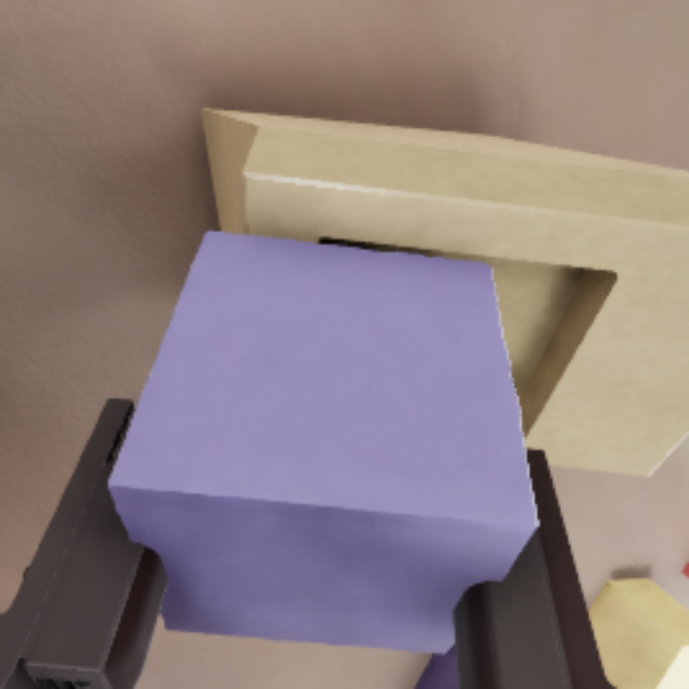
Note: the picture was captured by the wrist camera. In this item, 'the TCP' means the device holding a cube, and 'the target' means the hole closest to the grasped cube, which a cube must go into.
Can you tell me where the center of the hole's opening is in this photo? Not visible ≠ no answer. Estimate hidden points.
[437, 353]
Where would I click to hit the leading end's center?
[337, 339]
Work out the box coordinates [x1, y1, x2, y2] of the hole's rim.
[302, 235, 622, 439]
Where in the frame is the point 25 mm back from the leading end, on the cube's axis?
[329, 424]
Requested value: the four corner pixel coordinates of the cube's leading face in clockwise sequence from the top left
[205, 226], [493, 260], [435, 422], [220, 398]
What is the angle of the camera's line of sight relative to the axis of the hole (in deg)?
47°
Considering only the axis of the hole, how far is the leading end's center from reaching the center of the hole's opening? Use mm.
2 mm
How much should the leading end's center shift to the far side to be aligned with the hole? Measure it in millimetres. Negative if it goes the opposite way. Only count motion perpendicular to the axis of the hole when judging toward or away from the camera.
+6
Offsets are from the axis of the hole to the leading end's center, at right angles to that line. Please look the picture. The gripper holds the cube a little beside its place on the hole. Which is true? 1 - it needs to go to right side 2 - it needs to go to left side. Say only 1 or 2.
1
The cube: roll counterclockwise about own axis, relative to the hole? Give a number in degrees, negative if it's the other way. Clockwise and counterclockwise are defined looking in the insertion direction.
0
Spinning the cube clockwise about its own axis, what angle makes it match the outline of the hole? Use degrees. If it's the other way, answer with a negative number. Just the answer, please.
0
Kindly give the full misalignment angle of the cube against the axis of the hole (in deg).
0°
